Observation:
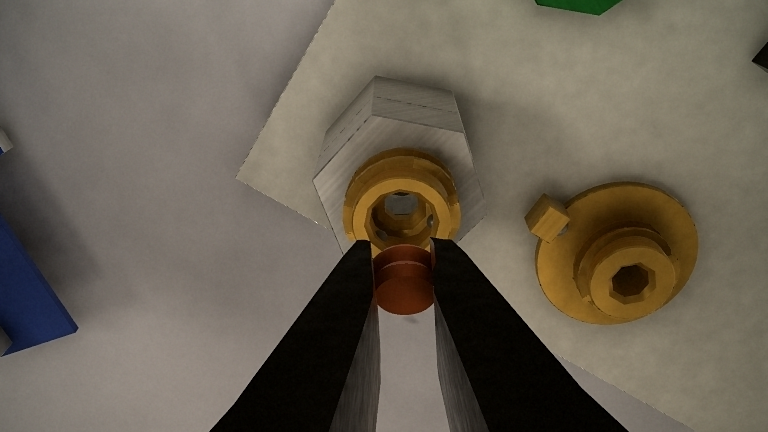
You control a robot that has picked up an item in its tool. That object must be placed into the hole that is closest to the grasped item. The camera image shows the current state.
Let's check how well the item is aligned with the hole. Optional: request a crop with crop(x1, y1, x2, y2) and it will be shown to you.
crop(320, 150, 540, 370)
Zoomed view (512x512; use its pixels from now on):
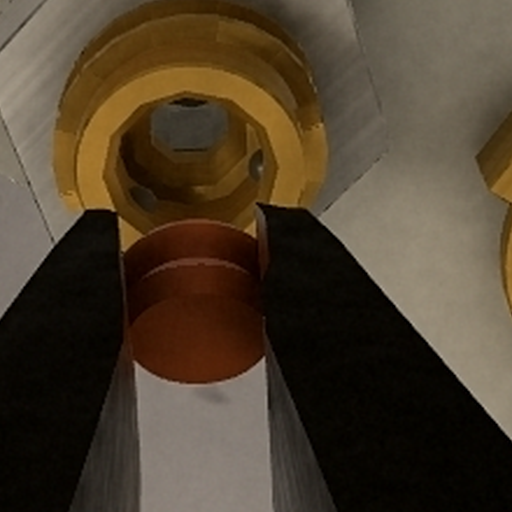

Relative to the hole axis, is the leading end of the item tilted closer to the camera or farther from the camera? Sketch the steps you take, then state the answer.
Leading end at (195, 266)
10 mm back along its center line: (200, 374)
If it were straight, that would be at (197, 339)
The difference has a component of 38.5 px farther from the camera
At about 12.35 px/mm, that's 38.5 / 12.35 = 3.1 mm
Its tail end leans asin(3.1 / 10) = 18° that way, so its leading end points closer to the camera
Answer: closer

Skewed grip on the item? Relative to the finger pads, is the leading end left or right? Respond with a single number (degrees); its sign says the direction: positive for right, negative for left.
0

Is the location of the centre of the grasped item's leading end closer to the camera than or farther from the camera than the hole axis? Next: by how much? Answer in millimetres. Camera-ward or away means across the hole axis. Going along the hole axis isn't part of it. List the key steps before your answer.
Leading end at (195, 266), hole at (190, 172)
Gap along the axis ≈ 19.5 mm
Pushed straight in, it lands at (192, 151)
Its miss has a component of 20.6 px closer to the camera
Scale that way ≈ 10.56 px/mm
Offset = 20.6 / 10.56 = 2.0 mm
Answer: closer, 2.0 mm
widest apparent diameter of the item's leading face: 163 px
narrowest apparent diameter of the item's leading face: 109 px
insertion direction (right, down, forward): [0.01, -0.43, 0.90]
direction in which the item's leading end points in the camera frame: [-0.01, -0.69, 0.72]
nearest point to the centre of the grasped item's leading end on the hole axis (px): (193, 289)
